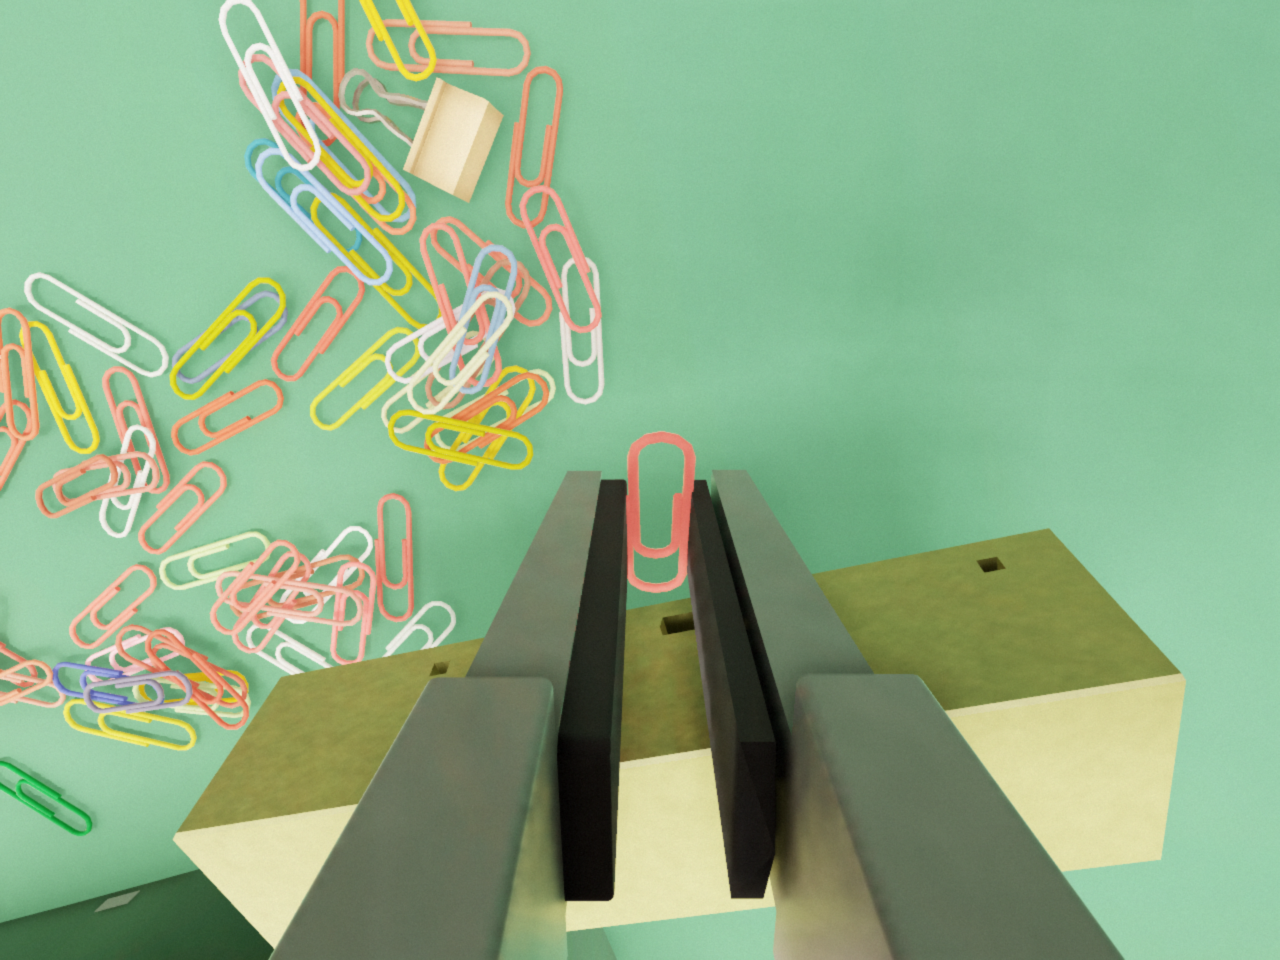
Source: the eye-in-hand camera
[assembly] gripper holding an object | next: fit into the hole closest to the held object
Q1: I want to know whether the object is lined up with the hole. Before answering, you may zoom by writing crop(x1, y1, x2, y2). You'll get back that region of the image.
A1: crop(540, 380, 850, 690)
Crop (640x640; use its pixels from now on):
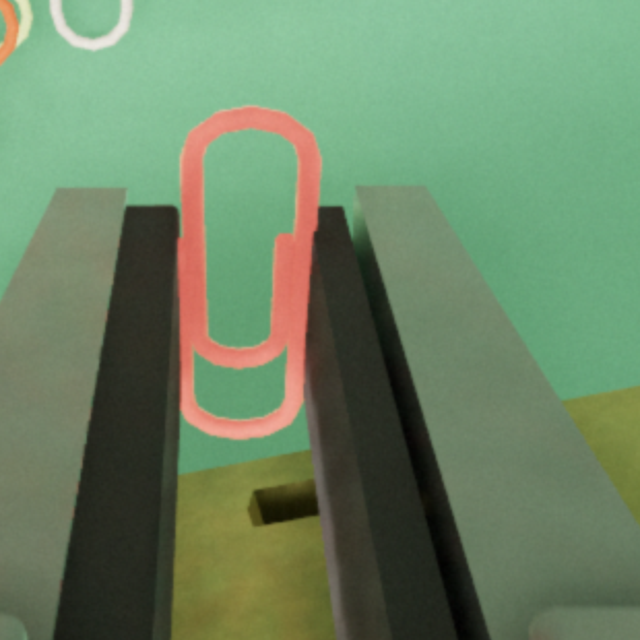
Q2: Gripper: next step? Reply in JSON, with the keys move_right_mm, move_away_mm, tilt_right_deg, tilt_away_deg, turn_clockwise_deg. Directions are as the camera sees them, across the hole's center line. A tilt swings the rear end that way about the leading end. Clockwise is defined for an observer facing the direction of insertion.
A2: {"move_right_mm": 4.3, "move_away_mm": -0.7, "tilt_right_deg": -11, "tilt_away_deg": 19, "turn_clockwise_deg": -2}
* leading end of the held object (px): [239, 435]
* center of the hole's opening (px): [326, 494]
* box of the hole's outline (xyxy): [247, 463, 407, 526]
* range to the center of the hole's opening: 9.4 cm
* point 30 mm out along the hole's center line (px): [206, 84]
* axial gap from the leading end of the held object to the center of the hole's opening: 6 mm
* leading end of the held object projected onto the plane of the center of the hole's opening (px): [262, 507]
